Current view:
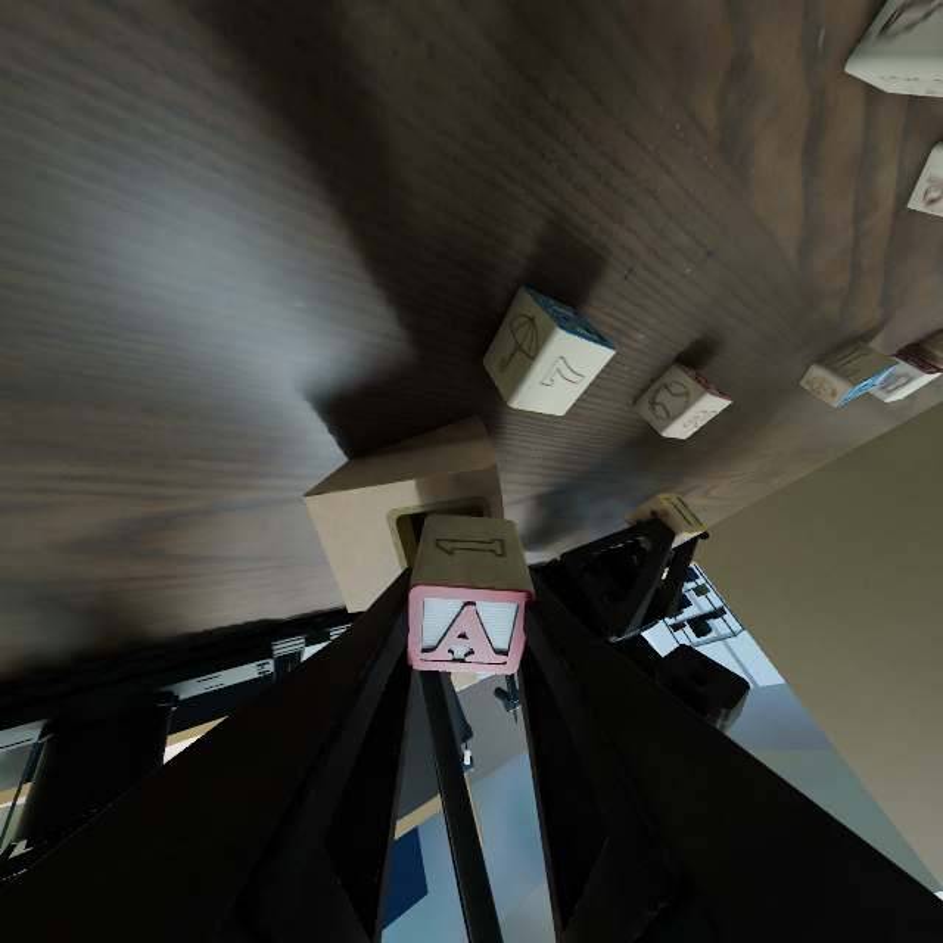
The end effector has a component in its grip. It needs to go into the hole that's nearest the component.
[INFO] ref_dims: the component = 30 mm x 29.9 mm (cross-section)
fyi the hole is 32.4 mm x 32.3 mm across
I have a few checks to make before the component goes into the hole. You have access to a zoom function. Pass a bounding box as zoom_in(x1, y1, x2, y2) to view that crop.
zoom_in(320, 420, 550, 650)
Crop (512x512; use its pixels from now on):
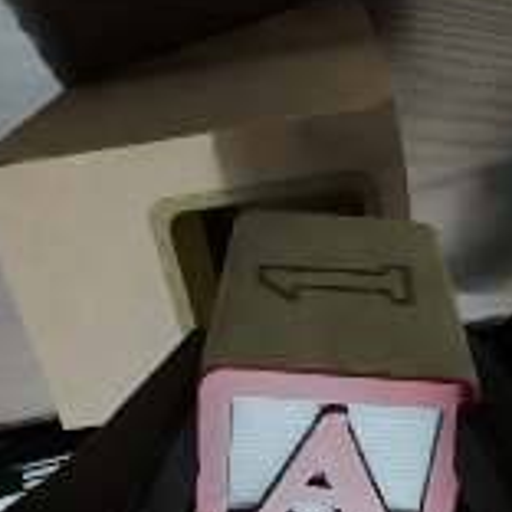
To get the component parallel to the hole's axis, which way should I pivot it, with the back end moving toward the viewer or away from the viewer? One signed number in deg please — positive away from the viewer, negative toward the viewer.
-4
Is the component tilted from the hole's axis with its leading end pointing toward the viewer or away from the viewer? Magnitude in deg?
4° toward
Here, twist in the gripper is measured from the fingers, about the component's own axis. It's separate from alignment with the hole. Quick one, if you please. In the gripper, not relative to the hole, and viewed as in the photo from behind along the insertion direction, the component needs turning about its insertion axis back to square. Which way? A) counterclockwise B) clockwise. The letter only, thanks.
A
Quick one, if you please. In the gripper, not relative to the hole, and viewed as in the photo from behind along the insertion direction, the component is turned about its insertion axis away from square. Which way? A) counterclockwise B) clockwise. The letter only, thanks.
B
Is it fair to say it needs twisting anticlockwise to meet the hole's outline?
Yes
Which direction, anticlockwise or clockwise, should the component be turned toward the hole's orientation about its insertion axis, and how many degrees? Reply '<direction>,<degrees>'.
anticlockwise,15
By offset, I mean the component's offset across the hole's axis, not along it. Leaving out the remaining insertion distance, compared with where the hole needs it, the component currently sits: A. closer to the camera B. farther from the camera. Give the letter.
A
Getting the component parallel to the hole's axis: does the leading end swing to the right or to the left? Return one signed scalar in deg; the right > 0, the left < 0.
1
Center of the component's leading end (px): (329, 297)
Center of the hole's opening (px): (280, 284)
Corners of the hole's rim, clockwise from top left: (164, 214), (360, 184), (389, 349), (209, 374)
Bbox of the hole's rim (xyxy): [164, 184, 389, 374]
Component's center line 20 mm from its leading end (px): (329, 402)
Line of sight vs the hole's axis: 34°
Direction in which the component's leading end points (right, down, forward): [-0.01, -0.40, 0.92]
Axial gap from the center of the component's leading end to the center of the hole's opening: 9.8 mm
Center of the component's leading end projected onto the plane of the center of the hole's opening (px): (330, 262)
